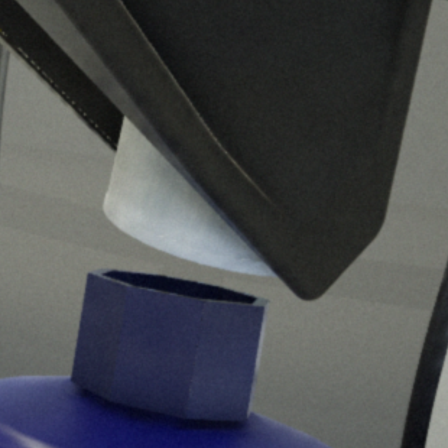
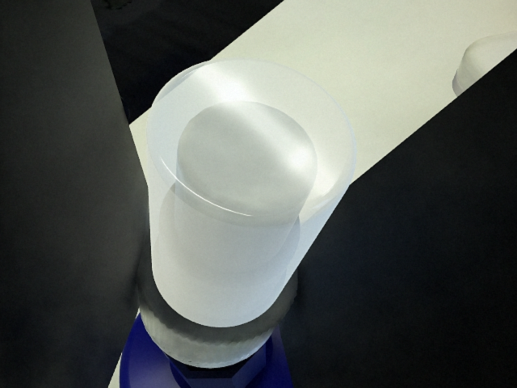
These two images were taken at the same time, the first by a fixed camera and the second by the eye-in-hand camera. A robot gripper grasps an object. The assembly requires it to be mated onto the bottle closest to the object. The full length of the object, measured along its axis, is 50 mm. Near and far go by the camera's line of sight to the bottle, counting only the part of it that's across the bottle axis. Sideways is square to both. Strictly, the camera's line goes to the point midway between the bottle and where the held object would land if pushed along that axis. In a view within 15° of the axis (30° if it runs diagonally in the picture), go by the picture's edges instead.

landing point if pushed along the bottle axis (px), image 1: [207, 289]
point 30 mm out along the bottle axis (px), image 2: [184, 251]
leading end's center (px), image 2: [211, 293]

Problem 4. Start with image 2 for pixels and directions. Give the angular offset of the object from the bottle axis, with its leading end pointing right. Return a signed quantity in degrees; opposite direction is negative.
-10

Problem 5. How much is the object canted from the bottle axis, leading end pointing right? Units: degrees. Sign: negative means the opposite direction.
-10
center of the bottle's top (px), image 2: [212, 325]

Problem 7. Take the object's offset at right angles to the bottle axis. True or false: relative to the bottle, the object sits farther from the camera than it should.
True

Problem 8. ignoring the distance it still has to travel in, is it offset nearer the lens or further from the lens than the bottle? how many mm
further from the lens, 3.2 mm

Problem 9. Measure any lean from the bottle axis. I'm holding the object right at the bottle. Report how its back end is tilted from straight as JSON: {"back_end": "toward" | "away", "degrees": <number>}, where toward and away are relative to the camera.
{"back_end": "toward", "degrees": 10}
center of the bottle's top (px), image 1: [179, 286]
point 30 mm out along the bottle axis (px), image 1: [219, 38]
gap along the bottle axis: 0.71 cm
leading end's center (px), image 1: [216, 231]
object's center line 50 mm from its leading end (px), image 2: [256, 128]
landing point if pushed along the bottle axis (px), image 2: [216, 307]

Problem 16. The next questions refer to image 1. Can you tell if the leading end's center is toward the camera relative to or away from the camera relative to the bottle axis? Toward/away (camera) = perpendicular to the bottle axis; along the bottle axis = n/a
away

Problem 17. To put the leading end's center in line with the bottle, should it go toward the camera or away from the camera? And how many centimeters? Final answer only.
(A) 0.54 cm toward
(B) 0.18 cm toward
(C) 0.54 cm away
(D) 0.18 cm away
B

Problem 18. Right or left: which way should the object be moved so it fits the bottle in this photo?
left
